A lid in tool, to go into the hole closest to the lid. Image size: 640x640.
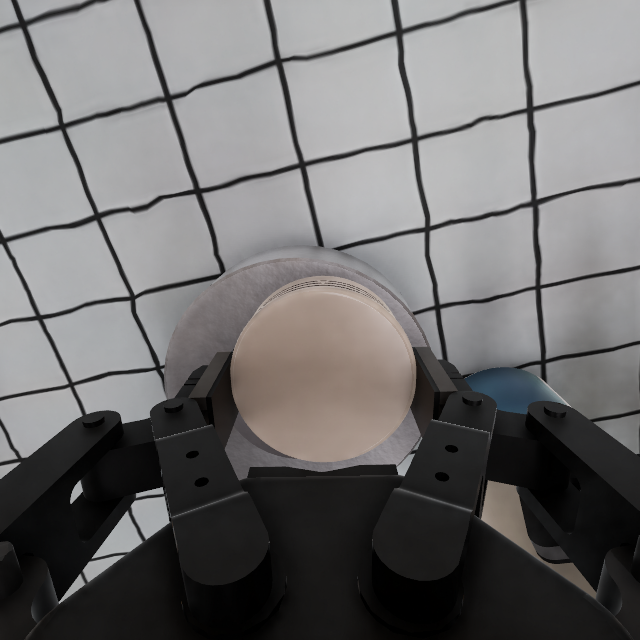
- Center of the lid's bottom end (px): (323, 354)
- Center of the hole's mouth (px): (299, 393)
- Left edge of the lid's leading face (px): (244, 347)
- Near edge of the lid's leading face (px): (331, 276)
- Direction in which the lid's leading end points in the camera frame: [0.01, -0.25, 0.97]
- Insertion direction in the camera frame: [0.02, -0.33, 0.94]
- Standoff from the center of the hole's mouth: 5.4 mm
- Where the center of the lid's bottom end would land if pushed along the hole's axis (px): (323, 349)

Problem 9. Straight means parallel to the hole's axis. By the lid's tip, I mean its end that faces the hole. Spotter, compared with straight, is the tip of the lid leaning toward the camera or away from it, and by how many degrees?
Away from the camera, 4.7°

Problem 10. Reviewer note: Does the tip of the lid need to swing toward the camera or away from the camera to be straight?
The tip needs to swing 4.7° toward the camera.

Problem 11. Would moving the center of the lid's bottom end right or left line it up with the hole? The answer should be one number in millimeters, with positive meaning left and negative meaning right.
+8.4

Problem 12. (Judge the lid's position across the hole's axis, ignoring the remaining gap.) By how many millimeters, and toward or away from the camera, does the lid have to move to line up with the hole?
21.2 mm away from the camera.

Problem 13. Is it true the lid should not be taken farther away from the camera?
No

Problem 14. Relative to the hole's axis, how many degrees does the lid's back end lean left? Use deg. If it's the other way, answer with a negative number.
-0.1
